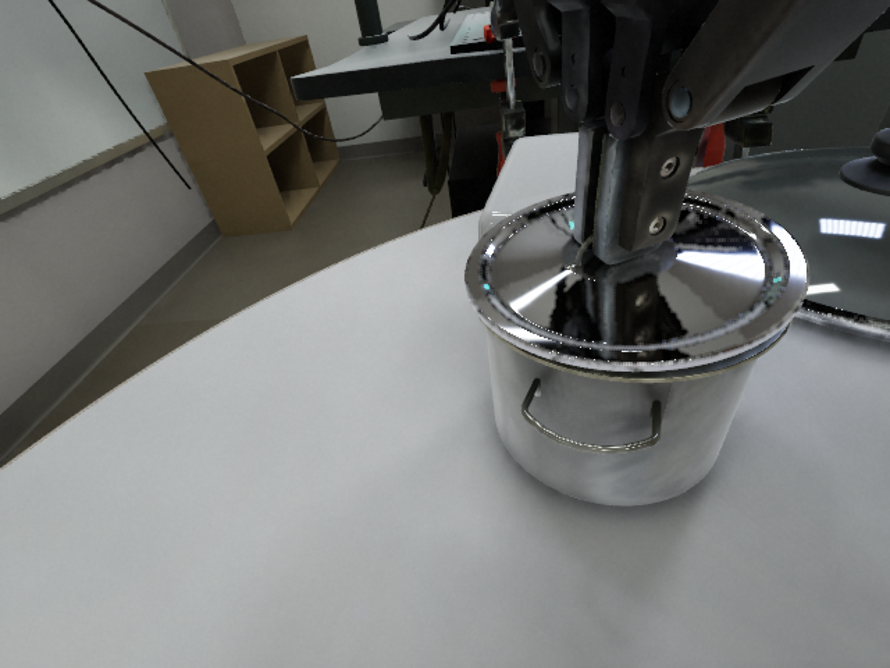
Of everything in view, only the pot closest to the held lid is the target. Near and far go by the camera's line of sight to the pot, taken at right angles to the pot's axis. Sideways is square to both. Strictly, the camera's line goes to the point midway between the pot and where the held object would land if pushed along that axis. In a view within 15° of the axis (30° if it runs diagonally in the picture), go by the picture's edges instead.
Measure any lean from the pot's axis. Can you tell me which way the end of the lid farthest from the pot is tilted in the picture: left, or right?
Left

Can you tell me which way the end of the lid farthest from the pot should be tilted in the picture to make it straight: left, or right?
Right

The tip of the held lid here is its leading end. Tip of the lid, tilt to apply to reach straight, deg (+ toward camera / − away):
4°

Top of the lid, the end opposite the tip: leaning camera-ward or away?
Camera-ward

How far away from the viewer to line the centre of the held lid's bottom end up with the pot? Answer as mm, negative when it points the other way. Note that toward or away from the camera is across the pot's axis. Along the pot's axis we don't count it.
0
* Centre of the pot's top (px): (616, 276)
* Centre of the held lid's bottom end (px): (616, 261)
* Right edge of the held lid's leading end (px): (803, 264)
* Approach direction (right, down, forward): [0.13, 0.78, 0.61]
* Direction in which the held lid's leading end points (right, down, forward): [0.19, 0.74, 0.64]
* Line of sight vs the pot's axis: 59°
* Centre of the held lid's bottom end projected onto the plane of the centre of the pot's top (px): (614, 276)
